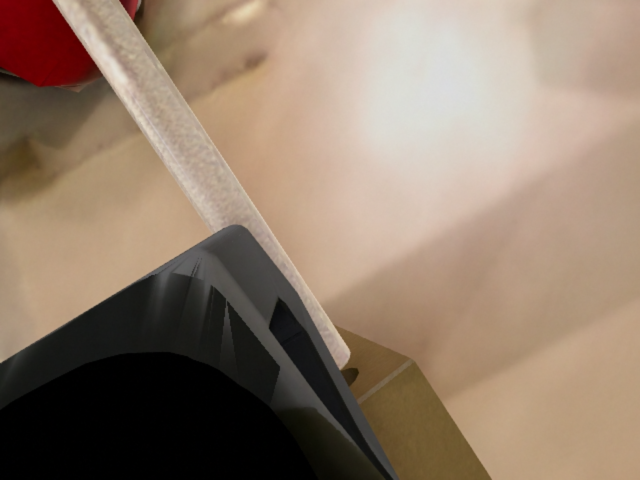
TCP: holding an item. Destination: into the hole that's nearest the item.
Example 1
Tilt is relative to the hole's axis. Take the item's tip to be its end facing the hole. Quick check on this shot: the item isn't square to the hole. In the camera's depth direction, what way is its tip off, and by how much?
Away from the camera, 5°
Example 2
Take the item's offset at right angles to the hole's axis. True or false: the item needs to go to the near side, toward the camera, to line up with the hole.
True
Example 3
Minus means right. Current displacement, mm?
-1.6 mm
